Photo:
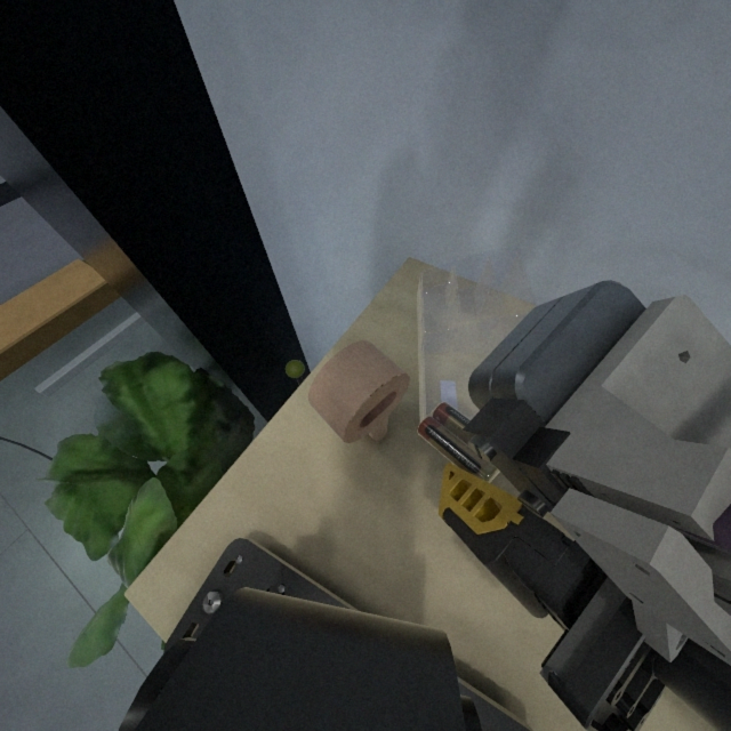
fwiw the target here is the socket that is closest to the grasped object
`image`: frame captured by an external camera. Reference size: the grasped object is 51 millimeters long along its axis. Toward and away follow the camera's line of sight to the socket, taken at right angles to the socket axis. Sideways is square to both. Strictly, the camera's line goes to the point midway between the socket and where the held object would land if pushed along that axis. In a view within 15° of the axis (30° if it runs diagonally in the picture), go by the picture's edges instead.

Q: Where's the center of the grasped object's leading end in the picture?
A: (430, 416)
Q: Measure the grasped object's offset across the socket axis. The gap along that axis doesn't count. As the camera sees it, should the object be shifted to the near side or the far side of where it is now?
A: the near side
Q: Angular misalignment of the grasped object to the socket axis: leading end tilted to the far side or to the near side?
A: Far side
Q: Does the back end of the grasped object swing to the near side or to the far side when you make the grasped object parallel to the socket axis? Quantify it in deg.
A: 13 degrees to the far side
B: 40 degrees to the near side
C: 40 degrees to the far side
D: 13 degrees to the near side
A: A
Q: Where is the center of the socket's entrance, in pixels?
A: (378, 409)
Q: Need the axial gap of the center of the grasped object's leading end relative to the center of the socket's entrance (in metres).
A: 0.0251 m
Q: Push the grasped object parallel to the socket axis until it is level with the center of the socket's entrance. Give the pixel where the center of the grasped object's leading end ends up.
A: (402, 391)
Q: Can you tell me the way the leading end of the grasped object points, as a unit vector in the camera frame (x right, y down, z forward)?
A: [-0.63, -0.50, 0.59]
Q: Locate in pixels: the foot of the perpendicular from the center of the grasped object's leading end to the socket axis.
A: (406, 437)
